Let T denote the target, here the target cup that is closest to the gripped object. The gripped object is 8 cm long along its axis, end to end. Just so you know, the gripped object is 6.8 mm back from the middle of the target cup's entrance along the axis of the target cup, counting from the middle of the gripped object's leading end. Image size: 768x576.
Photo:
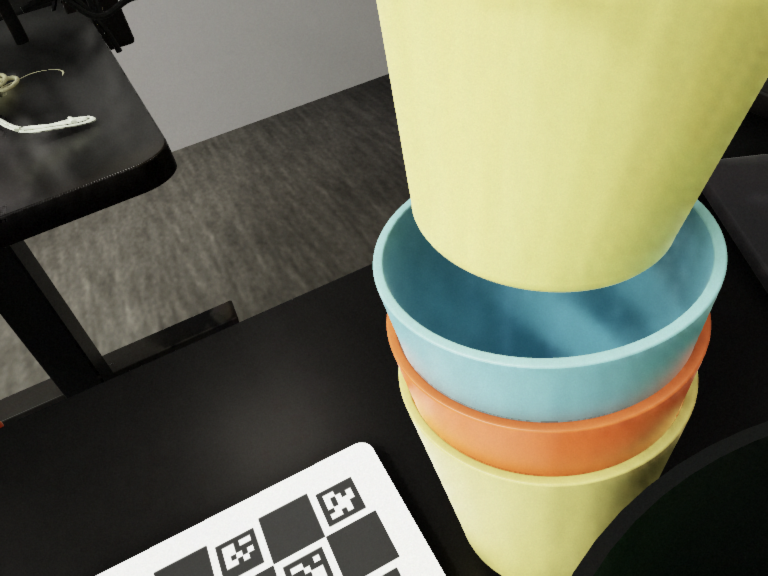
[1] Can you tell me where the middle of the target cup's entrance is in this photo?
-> (537, 239)

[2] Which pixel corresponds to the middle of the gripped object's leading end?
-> (538, 207)

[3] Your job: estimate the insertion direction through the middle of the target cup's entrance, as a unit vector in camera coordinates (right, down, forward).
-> [0.17, 0.75, 0.64]

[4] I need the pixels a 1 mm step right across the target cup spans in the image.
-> 4.5

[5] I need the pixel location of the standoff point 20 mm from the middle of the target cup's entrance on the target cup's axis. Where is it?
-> (536, 163)

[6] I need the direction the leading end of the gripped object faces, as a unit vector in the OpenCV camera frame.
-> [0.04, 0.71, 0.70]

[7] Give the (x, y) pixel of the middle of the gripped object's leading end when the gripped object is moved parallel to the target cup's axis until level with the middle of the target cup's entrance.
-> (539, 231)

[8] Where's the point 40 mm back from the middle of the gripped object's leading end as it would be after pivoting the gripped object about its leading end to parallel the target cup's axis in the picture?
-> (536, 28)

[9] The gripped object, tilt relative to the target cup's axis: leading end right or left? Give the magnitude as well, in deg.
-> left, 8°

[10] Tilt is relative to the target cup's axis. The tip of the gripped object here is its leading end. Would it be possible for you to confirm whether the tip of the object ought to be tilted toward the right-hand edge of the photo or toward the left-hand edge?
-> It ought to be tilted toward the right-hand edge.

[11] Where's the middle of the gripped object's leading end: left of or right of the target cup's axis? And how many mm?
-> right, 0.4 mm

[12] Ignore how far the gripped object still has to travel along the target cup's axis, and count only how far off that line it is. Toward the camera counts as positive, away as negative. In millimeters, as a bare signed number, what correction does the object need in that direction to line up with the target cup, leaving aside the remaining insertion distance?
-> 3.1

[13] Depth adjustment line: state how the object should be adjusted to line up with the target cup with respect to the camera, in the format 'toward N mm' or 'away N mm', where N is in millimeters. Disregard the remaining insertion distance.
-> toward 3.1 mm

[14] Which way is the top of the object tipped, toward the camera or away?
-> toward

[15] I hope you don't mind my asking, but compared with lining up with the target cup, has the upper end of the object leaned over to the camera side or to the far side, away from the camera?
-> Camera side

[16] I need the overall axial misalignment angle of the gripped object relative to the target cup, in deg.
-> 8°
